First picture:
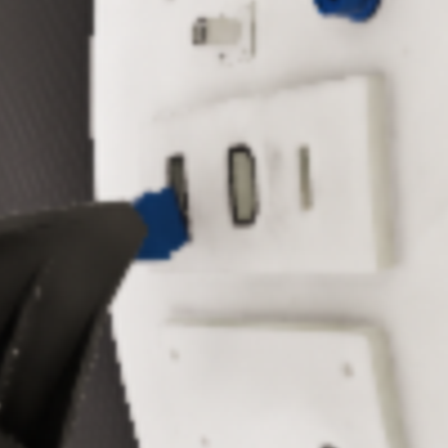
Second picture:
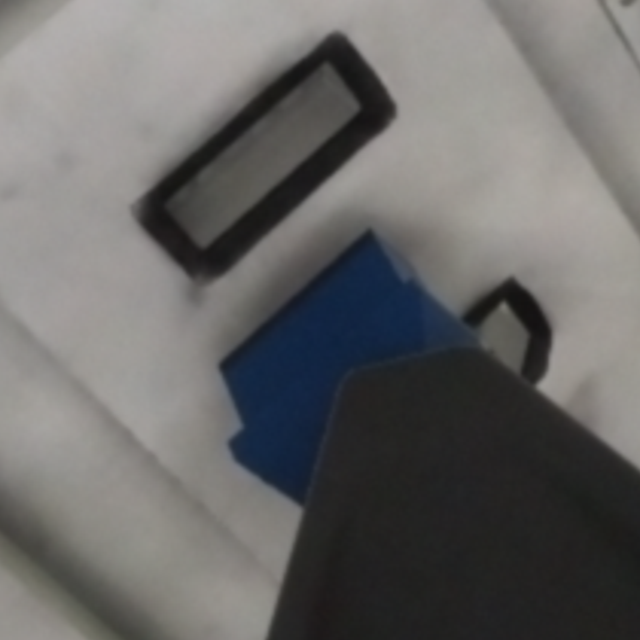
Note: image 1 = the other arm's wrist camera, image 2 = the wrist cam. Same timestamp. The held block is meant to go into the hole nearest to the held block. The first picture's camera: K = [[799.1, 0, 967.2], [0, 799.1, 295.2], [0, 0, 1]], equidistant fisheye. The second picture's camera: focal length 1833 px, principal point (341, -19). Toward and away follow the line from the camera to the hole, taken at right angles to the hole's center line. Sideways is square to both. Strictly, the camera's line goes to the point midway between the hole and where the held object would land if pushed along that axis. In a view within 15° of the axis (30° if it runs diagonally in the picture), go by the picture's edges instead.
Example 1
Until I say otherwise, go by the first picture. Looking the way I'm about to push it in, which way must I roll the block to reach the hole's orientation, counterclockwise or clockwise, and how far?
Clockwise, 9°.
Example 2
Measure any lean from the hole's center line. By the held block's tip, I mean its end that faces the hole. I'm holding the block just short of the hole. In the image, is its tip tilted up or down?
Up
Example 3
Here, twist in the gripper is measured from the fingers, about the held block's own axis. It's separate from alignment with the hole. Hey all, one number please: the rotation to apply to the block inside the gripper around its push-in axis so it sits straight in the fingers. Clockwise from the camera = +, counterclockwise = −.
8°
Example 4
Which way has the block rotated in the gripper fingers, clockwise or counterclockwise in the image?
Counterclockwise
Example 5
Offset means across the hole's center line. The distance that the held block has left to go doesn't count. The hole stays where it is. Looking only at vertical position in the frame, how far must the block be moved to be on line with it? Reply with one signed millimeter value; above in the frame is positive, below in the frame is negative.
+6 mm
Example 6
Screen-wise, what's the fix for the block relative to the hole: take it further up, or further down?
Take it further up on the screen.
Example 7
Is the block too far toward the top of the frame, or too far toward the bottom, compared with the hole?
Too far toward the bottom
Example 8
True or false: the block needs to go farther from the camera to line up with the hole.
True
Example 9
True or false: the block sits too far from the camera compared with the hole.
False
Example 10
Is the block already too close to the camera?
Yes
